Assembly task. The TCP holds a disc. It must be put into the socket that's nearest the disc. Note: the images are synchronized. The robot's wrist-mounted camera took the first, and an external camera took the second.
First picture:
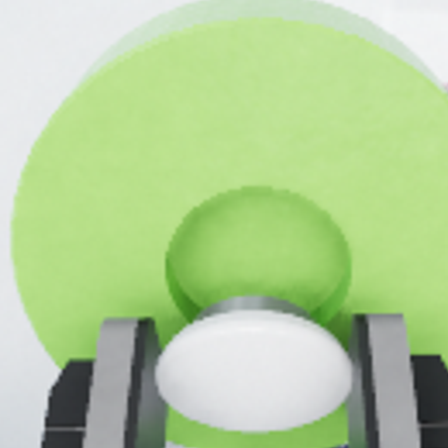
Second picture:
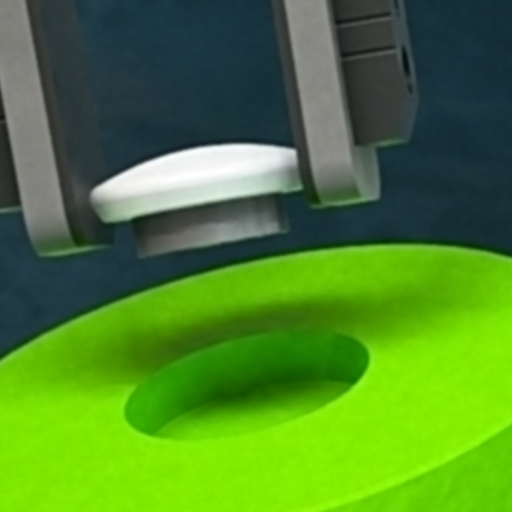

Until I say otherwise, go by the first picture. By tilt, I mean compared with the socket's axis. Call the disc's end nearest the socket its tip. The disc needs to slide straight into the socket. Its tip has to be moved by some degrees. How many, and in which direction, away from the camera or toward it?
21 degrees, away from the camera.

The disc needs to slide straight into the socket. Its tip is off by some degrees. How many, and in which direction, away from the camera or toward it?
21 degrees, toward the camera.

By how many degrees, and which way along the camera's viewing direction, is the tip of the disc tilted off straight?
21° toward the camera
